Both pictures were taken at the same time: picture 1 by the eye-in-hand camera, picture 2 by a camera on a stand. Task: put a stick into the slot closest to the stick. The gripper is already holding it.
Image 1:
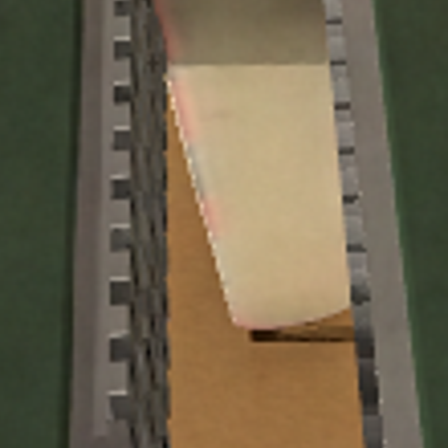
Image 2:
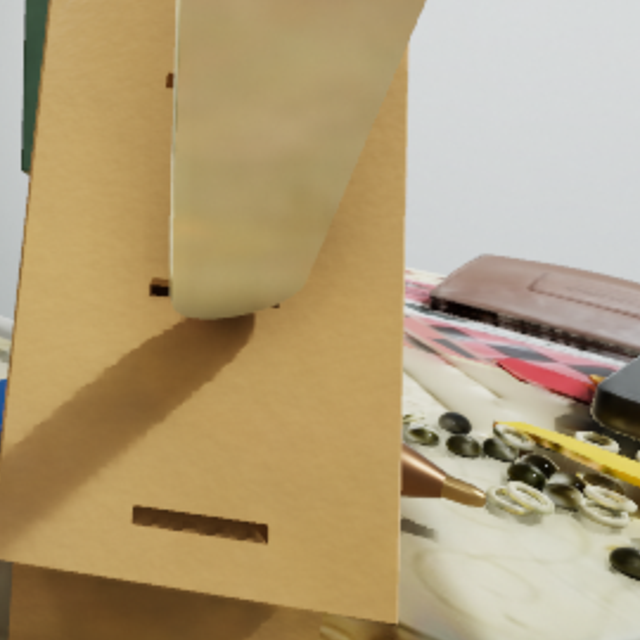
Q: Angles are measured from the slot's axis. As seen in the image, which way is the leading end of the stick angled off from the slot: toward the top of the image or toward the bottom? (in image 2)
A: bottom

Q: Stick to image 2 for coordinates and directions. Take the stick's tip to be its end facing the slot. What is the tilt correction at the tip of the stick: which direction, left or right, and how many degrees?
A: Left, 3°

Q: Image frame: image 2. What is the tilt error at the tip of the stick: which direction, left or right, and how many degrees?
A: Right, 3°

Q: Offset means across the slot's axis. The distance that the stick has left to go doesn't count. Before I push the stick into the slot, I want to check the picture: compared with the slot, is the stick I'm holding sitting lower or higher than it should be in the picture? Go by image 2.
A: lower

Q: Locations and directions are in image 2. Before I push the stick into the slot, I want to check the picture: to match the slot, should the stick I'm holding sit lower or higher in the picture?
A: higher

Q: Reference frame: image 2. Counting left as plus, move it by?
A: 2 mm

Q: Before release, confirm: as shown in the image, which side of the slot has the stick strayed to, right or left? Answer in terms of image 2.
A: Right

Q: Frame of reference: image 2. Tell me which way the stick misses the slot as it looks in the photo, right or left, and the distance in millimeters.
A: Right, 2 millimeters

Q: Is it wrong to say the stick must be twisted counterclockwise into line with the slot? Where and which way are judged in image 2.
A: Yes

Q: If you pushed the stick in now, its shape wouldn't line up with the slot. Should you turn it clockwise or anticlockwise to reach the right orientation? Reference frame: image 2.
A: Turn it clockwise.

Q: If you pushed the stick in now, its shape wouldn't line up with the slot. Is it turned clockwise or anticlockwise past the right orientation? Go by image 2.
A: It's turned anticlockwise past it.
